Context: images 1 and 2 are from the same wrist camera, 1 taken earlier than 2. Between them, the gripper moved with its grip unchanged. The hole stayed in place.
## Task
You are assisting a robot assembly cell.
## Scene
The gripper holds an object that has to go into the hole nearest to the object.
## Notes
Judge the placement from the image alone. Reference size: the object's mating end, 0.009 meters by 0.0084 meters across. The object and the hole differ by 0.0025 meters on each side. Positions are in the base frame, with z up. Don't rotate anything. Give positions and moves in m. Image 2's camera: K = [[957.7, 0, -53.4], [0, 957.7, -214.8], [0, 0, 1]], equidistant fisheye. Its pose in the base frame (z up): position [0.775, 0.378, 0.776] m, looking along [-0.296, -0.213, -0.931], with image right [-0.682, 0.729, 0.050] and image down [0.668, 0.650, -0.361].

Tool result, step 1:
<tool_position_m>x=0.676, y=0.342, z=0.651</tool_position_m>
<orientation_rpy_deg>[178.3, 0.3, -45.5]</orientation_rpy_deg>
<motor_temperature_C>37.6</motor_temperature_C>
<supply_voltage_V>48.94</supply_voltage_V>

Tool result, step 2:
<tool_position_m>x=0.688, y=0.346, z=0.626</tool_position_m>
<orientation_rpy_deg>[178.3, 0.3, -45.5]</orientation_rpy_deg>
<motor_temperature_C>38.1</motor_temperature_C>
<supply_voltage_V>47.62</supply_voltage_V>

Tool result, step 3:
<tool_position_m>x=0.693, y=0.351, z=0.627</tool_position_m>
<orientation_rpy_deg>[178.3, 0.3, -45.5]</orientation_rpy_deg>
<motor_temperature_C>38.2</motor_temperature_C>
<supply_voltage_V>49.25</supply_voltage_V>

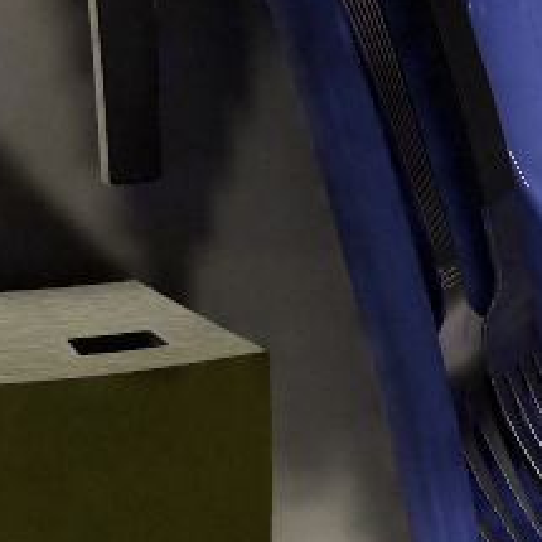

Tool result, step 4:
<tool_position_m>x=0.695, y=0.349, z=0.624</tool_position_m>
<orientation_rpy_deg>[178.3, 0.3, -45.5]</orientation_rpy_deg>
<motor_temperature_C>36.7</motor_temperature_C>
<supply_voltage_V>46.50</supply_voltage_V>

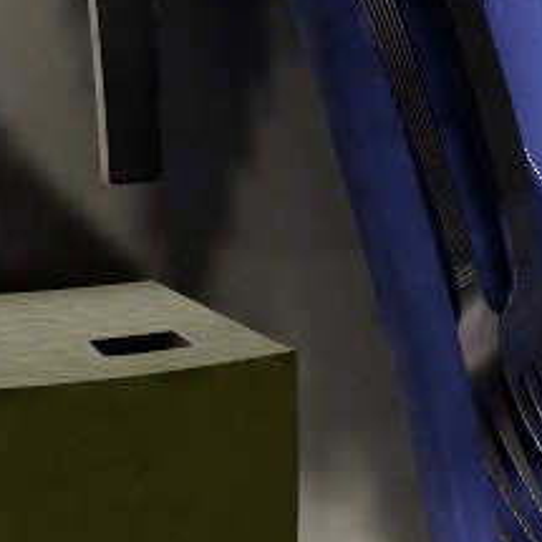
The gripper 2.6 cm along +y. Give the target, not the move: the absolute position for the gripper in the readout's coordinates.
x=0.695, y=0.375, z=0.624

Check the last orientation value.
[178.3, 0.3, -45.5]

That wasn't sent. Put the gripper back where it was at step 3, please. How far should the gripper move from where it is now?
x=-0.002, y=0.002, z=0.003
